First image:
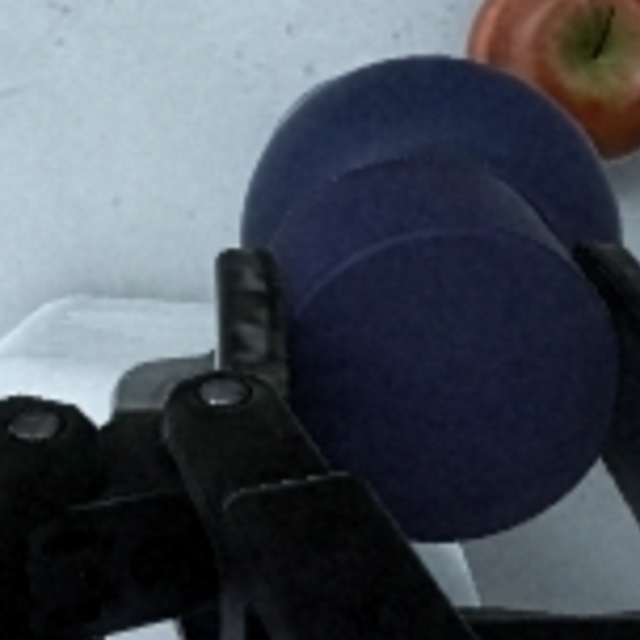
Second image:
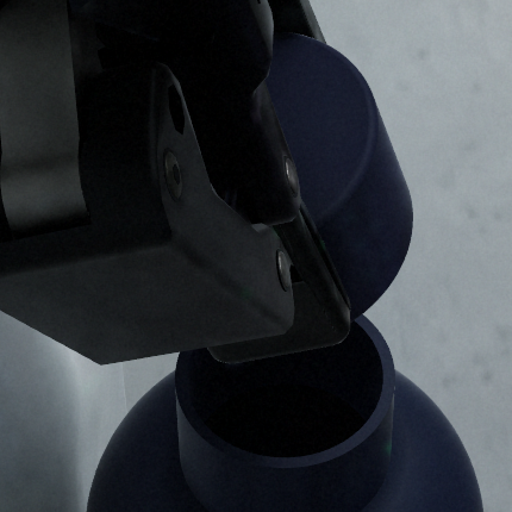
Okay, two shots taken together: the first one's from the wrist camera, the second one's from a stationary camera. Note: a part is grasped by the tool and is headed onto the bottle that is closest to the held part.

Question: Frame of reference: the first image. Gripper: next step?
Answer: Tilt the part's rear end 5° to the left and 15° toward the top of the picture, pivoting on its leading end. Move the part 10.1 mm to the right. Then guide it straight on.
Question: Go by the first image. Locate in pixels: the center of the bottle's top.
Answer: (458, 277)
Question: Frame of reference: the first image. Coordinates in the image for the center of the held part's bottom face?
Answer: (406, 299)
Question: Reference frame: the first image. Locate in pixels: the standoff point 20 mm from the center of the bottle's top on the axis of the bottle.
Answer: (476, 297)
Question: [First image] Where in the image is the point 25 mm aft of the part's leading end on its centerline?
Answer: (441, 384)
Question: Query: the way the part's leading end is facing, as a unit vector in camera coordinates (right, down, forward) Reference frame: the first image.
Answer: [0.03, -0.30, 0.95]
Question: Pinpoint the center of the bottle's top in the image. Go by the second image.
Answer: (285, 375)
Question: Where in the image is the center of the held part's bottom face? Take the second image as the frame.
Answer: (285, 236)
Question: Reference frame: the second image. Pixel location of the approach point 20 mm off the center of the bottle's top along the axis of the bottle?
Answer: (285, 302)
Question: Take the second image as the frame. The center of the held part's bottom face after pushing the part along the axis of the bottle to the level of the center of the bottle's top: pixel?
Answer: (285, 326)
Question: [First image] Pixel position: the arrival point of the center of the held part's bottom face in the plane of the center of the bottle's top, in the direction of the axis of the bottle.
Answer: (392, 275)
